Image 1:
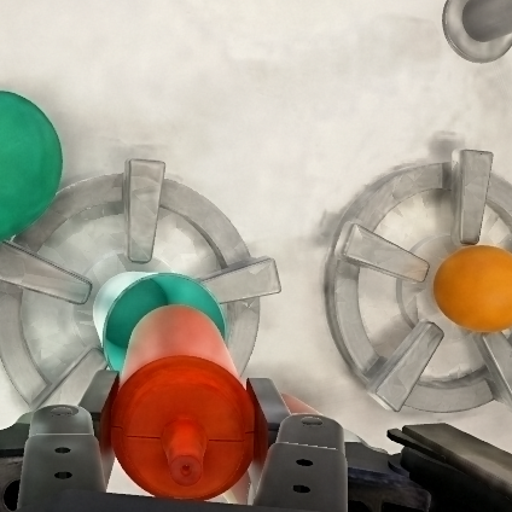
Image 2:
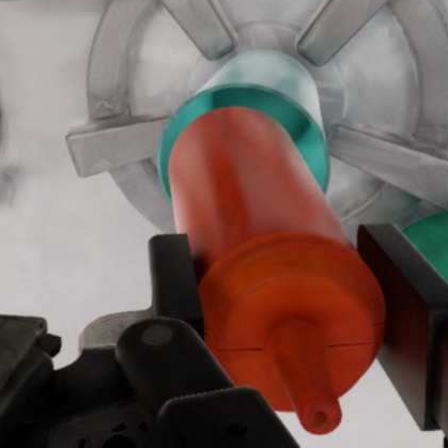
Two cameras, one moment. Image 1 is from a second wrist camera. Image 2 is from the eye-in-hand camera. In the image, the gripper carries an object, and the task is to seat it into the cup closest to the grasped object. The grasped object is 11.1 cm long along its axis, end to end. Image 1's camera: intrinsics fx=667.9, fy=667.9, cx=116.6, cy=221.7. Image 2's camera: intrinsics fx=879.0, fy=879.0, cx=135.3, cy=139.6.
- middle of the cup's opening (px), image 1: [166, 337]
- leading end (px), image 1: [176, 351]
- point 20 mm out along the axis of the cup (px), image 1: [179, 347]
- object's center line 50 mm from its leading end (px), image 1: [179, 389]
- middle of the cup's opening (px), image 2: [241, 167]
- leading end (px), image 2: [232, 167]
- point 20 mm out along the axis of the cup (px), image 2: [233, 193]
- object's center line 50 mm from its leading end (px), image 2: [259, 244]
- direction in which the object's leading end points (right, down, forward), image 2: [-0.01, -0.30, 0.95]
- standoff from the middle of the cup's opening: 10 mm
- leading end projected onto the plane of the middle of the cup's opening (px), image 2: [237, 155]
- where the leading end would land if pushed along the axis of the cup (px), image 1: [169, 346]
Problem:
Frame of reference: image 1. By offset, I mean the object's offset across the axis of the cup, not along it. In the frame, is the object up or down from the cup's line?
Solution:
It's down from the line in the frame.
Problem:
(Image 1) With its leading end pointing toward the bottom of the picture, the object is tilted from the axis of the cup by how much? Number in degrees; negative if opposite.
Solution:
-1
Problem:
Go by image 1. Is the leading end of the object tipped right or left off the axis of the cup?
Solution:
right
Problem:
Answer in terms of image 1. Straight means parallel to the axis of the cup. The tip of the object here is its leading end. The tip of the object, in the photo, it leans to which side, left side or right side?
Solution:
right
